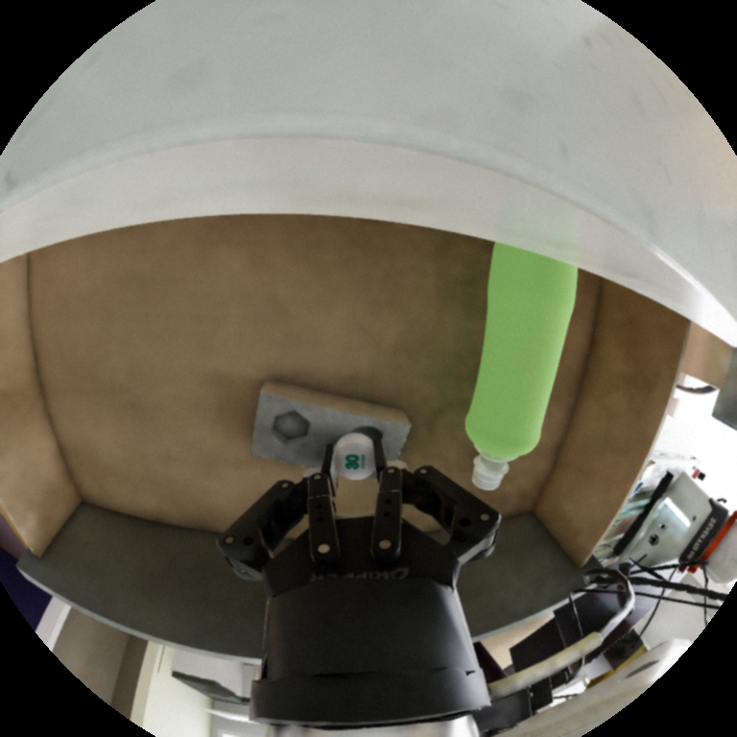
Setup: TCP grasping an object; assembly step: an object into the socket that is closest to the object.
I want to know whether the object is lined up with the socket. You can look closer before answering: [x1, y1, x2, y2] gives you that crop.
[310, 390, 420, 500]
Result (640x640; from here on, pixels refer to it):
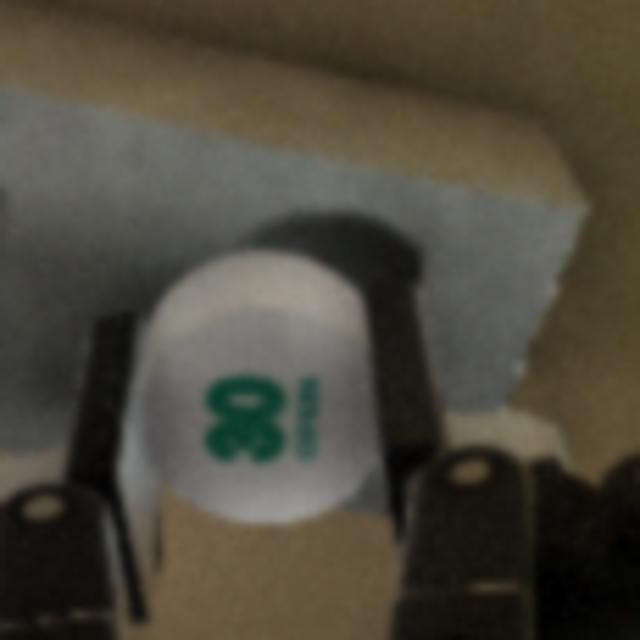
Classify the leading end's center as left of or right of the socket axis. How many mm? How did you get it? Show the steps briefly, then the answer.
Leading end at [262, 360], socket at [315, 315]
Gap along the axis ≈ 5.0 mm
Pushed straight in, it lands at [258, 338]
Its miss has a component of 60.9 px left
Scale that way ≈ 7.83 px/mm
Offset = 60.9 / 7.83 = 7.8 mm
So: left, 7.8 mm
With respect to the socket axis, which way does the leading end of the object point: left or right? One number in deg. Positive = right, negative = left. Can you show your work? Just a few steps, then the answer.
Leading end at [262, 360]
10 mm back along its center line: [264, 397]
If it were straight, that would be at [271, 405]
The difference has a component of 5.6 px left
At about 8.32 px/mm, that's 5.6 / 8.32 = 0.7 mm
Its rear end leans asin(0.7 / 10) = 4° that way, so its leading end points right
So: 4
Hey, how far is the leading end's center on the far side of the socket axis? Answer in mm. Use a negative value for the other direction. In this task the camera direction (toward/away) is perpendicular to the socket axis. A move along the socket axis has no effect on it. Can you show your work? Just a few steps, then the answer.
Leading end at [262, 360], socket at [315, 315]
Gap along the axis ≈ 5.0 mm
Pushed straight in, it lands at [258, 338]
Its miss has a component of 10.4 px farther from the camera
Scale that way ≈ 6.46 px/mm
Offset = 10.4 / 6.46 = 1.6 mm
So: 1.6
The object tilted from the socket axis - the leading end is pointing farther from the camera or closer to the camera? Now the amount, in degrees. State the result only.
farther, 8 deg
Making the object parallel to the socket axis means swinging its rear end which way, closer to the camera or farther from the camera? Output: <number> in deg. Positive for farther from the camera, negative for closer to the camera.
8
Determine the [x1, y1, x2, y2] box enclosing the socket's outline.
[193, 209, 436, 413]
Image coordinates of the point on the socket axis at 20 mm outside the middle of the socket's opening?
[338, 405]
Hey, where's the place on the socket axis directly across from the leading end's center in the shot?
[321, 336]
